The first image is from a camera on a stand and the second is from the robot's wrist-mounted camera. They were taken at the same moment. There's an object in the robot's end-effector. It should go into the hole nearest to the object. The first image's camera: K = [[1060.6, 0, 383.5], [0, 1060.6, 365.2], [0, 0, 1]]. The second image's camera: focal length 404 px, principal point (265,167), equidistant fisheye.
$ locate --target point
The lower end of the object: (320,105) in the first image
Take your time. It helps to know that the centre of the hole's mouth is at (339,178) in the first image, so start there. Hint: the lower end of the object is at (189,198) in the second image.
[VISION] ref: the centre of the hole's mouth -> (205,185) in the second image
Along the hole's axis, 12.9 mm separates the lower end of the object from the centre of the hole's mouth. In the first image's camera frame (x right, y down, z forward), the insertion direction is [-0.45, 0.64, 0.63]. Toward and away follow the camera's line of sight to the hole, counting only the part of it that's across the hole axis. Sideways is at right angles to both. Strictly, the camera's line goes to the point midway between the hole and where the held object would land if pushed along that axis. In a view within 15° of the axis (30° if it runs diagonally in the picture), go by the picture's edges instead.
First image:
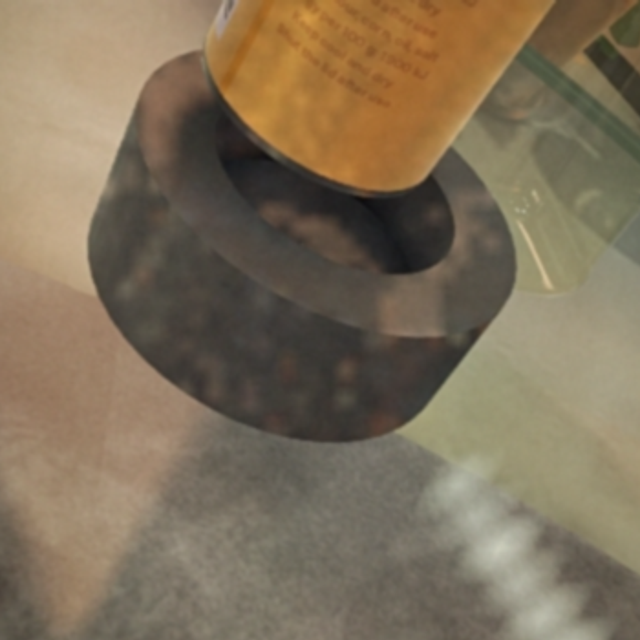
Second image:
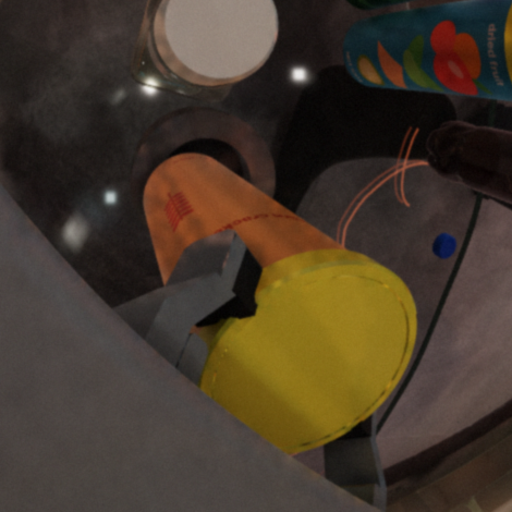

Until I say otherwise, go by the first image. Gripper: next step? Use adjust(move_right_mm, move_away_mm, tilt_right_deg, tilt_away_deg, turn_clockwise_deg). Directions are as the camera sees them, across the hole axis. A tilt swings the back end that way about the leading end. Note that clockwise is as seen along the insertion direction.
adjust(13.8, -5.9, -3, 1, 0)
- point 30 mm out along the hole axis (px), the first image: (390,89)
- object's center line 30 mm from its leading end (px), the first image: (375,14)
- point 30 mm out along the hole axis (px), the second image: (212,196)
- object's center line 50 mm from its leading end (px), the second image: (204,219)
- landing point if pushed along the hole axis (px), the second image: (187,193)
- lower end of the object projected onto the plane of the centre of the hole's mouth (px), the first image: (300,142)
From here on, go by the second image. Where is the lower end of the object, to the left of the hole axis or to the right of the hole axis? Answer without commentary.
left
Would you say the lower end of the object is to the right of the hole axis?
no
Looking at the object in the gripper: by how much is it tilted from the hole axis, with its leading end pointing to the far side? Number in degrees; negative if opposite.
0.6
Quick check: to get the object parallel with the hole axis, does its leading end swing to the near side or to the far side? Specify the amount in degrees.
near side, 0.6 degrees
